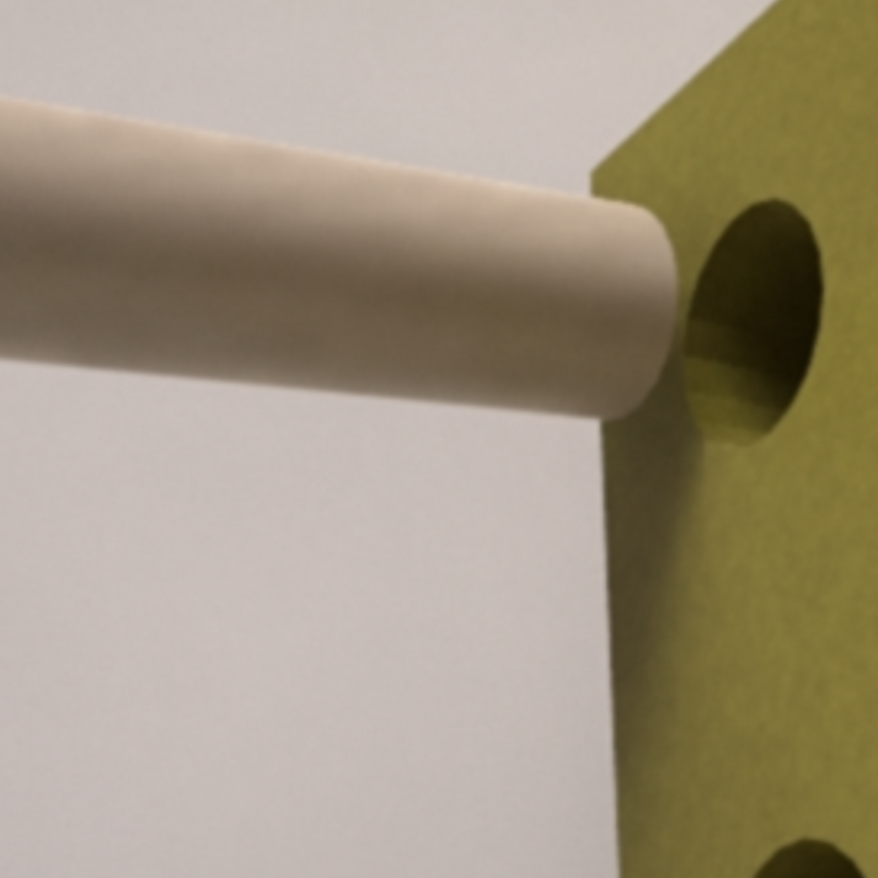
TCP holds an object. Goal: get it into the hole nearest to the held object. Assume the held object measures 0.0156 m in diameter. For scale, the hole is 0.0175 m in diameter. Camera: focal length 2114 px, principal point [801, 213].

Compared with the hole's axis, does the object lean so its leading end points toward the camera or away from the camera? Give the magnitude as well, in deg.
away, 4 degrees

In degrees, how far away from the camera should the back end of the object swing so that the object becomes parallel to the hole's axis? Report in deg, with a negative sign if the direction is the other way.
+4

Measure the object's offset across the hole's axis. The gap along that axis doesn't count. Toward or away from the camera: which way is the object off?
Away from the camera

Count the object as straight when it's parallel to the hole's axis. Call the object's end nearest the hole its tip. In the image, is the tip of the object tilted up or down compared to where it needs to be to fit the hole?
up

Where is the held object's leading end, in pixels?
[616, 311]

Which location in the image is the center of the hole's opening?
[749, 323]

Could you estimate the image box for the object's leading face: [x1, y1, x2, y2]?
[560, 205, 677, 419]

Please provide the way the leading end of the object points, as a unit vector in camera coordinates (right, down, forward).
[0.79, 0.14, 0.59]

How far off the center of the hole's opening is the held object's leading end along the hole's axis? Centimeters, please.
0.4 cm

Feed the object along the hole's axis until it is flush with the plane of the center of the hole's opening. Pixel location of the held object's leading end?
[669, 323]

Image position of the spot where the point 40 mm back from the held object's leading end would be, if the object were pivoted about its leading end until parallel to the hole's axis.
[61, 191]

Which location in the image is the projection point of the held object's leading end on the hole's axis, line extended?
[695, 311]

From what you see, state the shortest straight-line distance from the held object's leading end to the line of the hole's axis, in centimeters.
1.1 cm
